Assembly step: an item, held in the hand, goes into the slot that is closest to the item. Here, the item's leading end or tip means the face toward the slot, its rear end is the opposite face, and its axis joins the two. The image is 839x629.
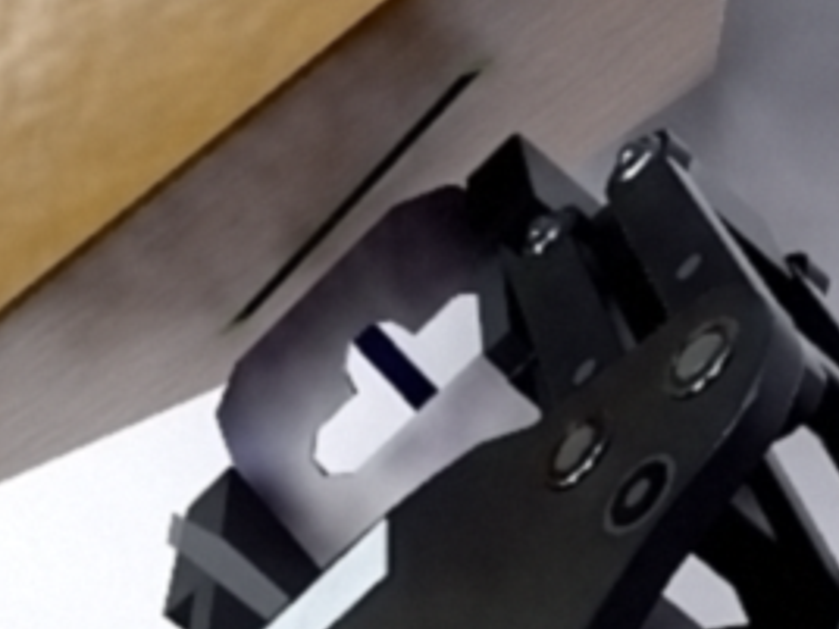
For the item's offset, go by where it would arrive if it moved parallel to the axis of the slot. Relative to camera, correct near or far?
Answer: Near
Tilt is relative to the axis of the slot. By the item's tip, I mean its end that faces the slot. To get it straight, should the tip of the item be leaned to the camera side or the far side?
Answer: Lean it 3° to the far side.
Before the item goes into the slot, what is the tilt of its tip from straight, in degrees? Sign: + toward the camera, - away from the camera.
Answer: +3°
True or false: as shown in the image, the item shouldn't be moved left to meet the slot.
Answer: True
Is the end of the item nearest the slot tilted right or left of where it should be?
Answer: left
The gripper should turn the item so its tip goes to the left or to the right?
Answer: So the tip goes to the right.
